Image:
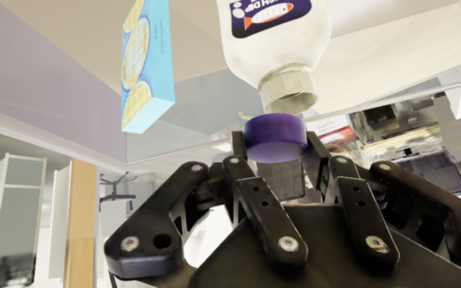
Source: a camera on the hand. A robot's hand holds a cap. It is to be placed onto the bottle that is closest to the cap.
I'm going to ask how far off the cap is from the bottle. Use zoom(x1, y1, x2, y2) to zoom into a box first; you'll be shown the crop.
zoom(230, 40, 400, 210)
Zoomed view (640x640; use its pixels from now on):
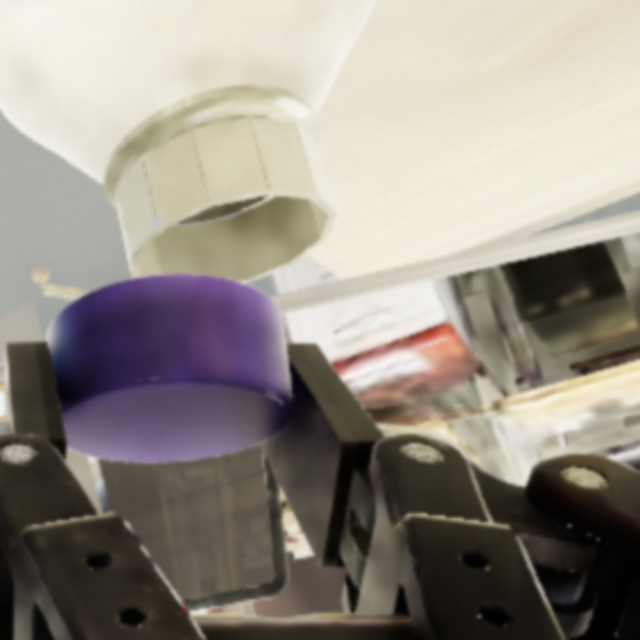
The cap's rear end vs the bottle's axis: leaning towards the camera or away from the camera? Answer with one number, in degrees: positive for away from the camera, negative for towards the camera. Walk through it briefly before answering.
If it were straight, the cap would be seen about 69° from end-on
It's seen about 65° from end-on
Its rear end leans 69 - 65 = 4° towards the camera, so its leading end points away from the camera
Final answer: -4
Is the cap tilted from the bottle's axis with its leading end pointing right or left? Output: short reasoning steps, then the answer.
Leading end at [160, 330]
10 mm back along its center line: [164, 384]
If it were straight, that would be at [172, 384]
The difference has a component of 7.4 px left
At about 6.0 px/mm, that's 7.4 / 6.0 = 1.2 mm
Its rear end leans asin(1.2 / 10) = 7° that way, so its leading end points right
Final answer: Right
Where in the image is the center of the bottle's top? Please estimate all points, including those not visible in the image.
[231, 247]
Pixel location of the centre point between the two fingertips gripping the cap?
[155, 389]
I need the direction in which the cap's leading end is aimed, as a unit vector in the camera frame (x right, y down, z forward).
[-0.01, -0.93, 0.37]
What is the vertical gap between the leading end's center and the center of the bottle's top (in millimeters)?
12.9
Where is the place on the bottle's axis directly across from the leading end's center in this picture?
[249, 313]
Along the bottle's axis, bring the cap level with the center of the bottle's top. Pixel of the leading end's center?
[145, 264]
